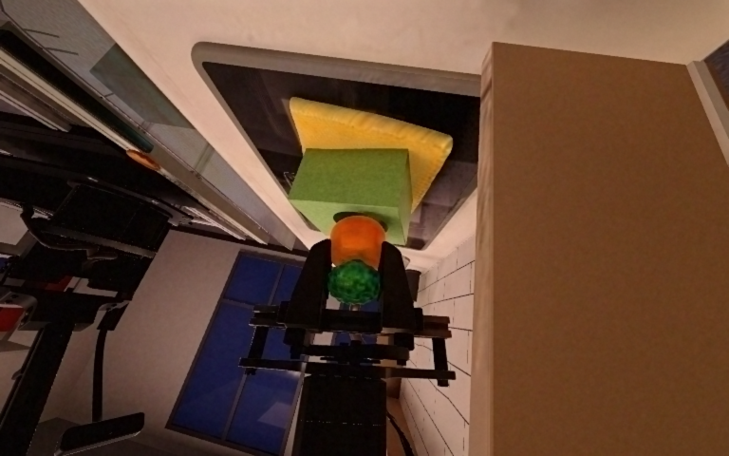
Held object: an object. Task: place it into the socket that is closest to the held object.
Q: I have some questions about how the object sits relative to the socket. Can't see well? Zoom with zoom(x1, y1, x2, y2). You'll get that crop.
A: zoom(250, 160, 430, 340)
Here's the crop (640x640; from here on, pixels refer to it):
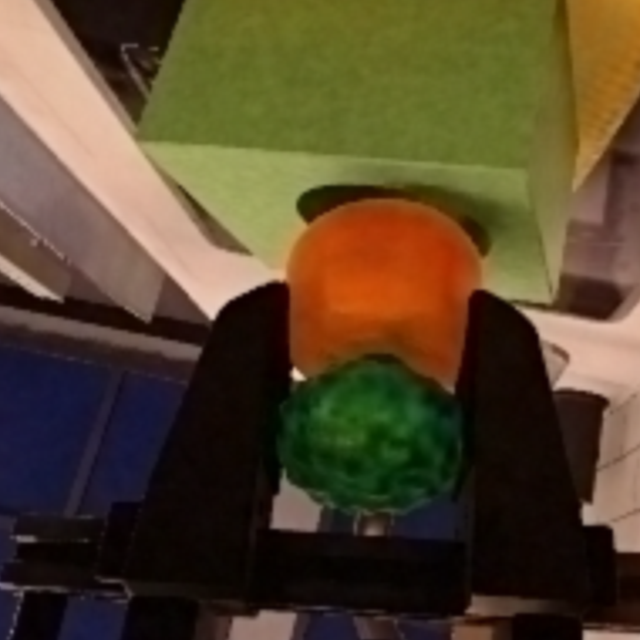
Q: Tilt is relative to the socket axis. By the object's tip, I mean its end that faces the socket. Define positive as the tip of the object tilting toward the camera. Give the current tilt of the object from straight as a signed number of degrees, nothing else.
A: -21
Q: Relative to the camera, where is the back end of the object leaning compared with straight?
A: Toward the camera
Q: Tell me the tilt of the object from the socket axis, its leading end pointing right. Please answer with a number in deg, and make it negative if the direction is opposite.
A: -7
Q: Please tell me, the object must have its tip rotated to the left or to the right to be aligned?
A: To the right.
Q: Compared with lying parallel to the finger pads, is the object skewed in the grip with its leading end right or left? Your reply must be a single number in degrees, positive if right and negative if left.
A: -1
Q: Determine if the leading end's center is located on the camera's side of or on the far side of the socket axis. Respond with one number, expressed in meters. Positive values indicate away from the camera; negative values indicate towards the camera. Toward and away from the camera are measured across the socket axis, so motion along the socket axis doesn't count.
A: -0.007
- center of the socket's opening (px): x=393, y=229
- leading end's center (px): x=386, y=255
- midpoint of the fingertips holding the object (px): x=382, y=304
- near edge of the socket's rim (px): x=402, y=189
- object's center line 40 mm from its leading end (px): x=374, y=448
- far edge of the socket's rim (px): x=385, y=260
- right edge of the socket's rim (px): x=490, y=252
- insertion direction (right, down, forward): [0.21, -0.91, 0.35]
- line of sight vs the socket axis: 69 degrees
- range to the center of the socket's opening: 16.3 cm
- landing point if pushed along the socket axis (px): x=396, y=216
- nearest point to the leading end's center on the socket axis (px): x=384, y=266
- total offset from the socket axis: 0.007 m
